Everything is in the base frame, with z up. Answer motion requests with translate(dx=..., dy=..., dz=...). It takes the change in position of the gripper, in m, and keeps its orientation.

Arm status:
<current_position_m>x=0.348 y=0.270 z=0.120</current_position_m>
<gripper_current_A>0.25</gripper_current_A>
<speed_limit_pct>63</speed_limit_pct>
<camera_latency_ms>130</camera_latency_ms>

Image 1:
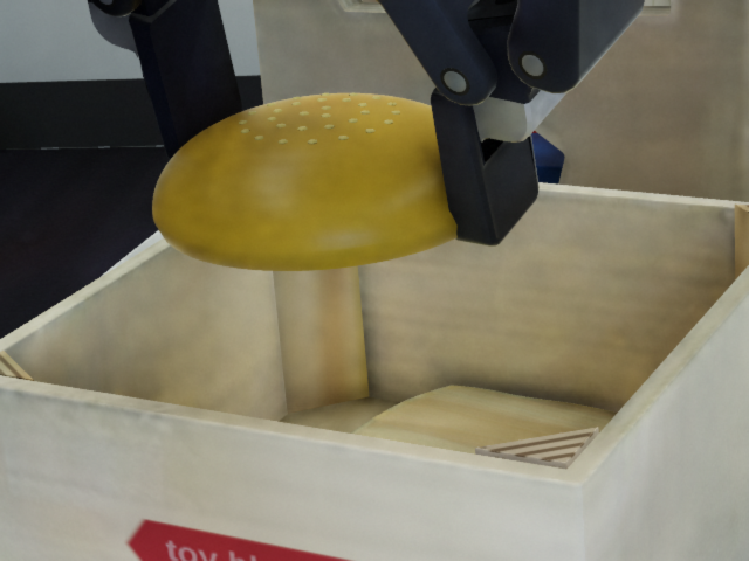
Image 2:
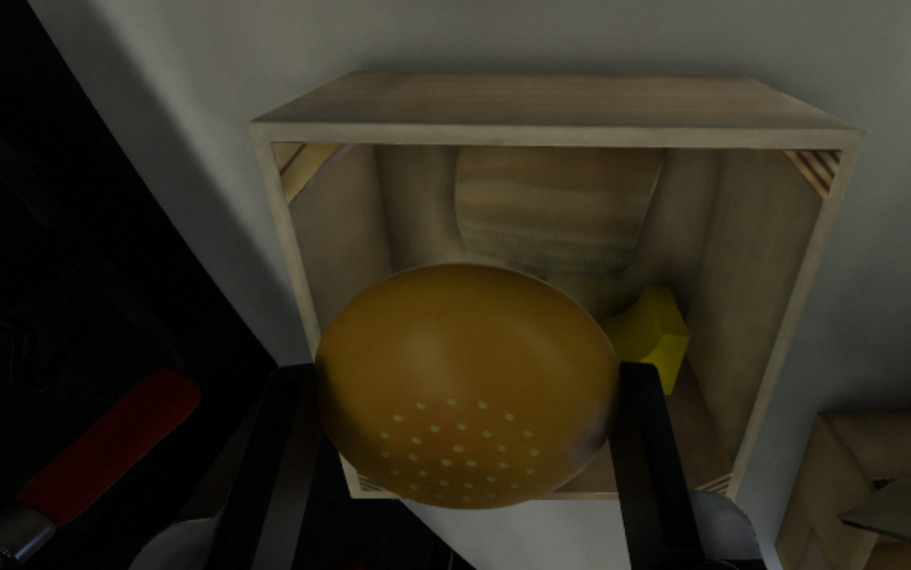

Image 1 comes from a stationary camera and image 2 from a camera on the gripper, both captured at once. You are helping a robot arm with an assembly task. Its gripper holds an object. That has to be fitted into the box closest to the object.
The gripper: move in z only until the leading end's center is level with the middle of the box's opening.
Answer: translate(dx=0.000, dy=0.000, dz=-0.012)
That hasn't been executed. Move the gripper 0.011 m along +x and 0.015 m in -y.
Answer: translate(dx=0.011, dy=-0.015, dz=0.000)
